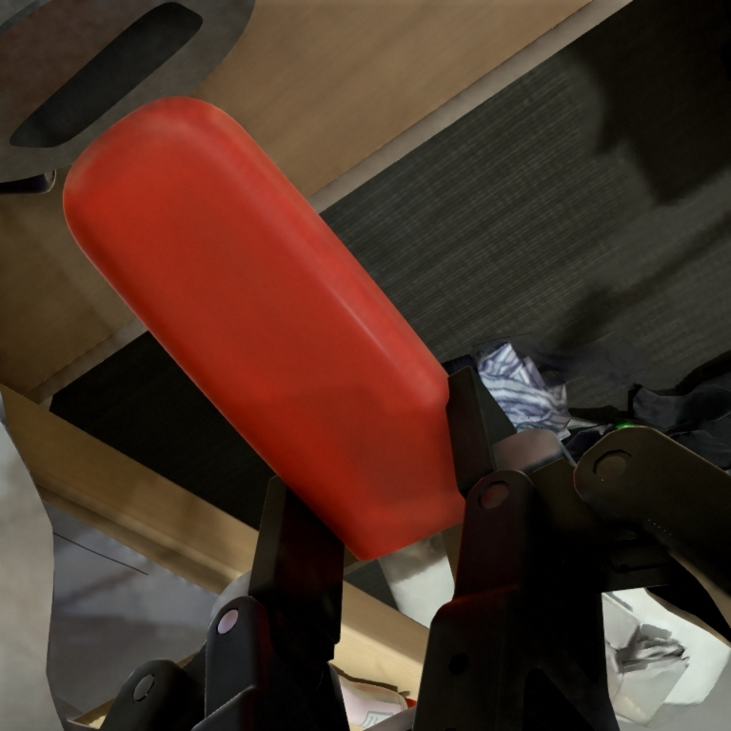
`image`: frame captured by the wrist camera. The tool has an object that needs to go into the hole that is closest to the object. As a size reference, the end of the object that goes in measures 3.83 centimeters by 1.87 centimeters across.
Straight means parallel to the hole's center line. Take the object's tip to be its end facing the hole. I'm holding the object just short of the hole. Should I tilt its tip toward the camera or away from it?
Away from the camera.
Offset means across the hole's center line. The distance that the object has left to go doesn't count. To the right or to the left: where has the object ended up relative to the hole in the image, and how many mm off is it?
To the left, 4 mm
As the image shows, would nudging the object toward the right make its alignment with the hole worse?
No
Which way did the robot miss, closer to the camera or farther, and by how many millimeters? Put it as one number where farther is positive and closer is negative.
-3 mm
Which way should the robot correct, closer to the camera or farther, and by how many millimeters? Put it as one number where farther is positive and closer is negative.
+3 mm
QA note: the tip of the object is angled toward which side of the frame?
Left
